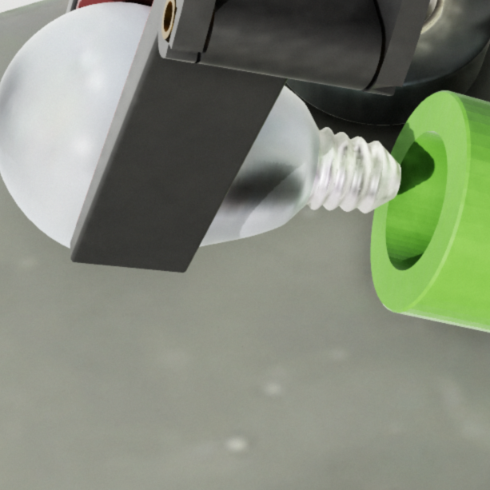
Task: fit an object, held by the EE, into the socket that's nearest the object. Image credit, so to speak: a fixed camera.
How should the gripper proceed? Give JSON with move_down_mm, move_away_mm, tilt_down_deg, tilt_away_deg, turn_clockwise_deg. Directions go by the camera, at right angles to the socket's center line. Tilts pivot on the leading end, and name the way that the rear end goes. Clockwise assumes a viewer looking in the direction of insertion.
{"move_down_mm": 3.1, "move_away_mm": -2.9, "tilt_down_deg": -4, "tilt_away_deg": -3, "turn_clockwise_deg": 0}
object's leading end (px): (399, 182)
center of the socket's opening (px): (414, 200)
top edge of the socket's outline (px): (432, 129)
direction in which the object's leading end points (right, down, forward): [0.96, 0.16, 0.24]
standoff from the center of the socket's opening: 3.4 mm
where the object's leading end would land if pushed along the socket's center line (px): (413, 185)
